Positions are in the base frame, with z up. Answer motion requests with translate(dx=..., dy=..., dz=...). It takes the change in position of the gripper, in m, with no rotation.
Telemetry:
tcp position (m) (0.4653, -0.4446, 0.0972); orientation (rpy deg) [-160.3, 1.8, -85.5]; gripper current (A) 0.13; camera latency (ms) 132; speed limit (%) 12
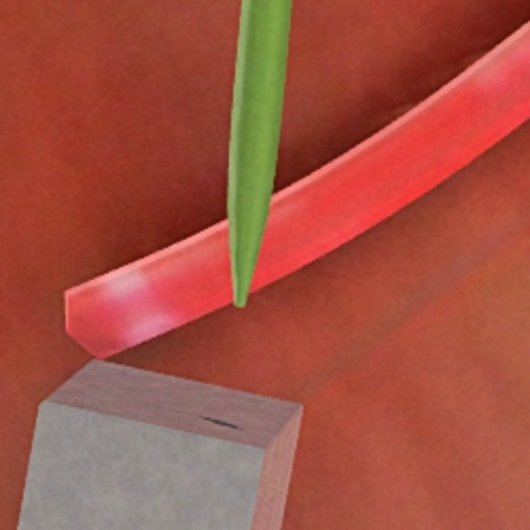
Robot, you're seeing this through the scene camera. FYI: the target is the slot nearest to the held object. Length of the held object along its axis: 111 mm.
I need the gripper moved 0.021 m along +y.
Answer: translate(dx=0.0000, dy=0.0210, dz=0.0000)
